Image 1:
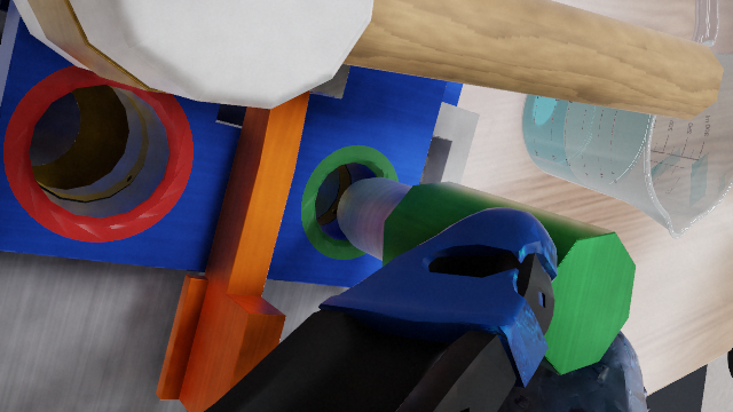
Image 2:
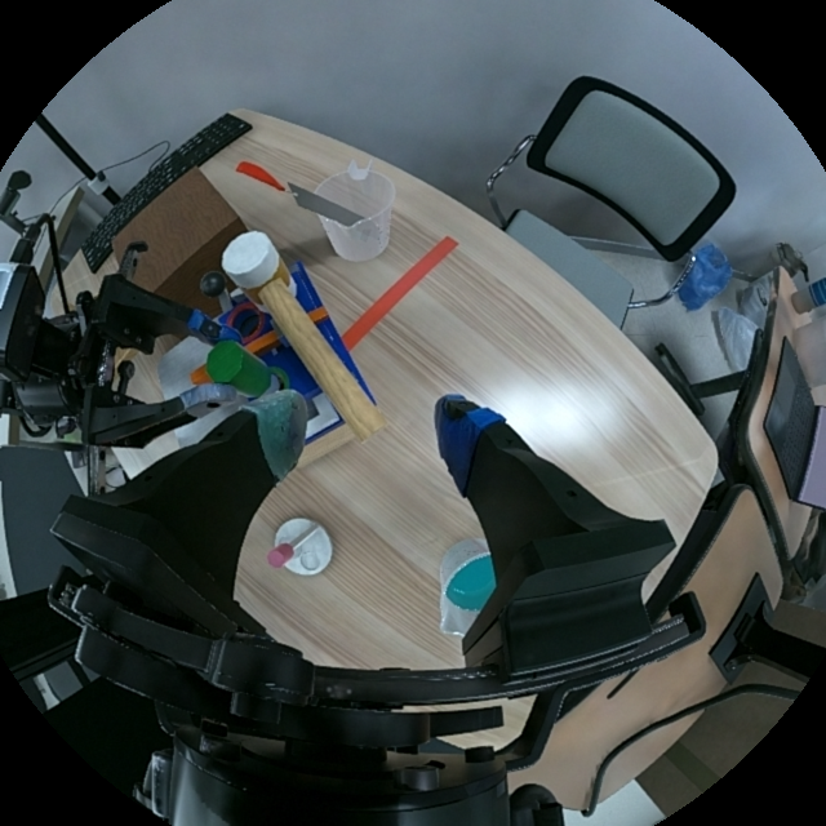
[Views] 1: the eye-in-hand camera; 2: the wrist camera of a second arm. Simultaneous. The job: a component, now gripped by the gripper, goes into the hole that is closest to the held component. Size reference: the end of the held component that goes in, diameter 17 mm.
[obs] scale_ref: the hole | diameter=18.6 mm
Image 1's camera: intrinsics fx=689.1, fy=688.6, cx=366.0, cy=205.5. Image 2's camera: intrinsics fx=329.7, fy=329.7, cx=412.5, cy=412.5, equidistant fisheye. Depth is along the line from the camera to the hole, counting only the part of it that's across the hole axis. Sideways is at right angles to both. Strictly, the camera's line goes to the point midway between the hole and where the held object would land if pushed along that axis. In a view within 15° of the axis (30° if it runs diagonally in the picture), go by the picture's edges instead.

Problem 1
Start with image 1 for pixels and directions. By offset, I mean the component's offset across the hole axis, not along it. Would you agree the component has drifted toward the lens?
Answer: No
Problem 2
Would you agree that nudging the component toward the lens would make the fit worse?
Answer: No
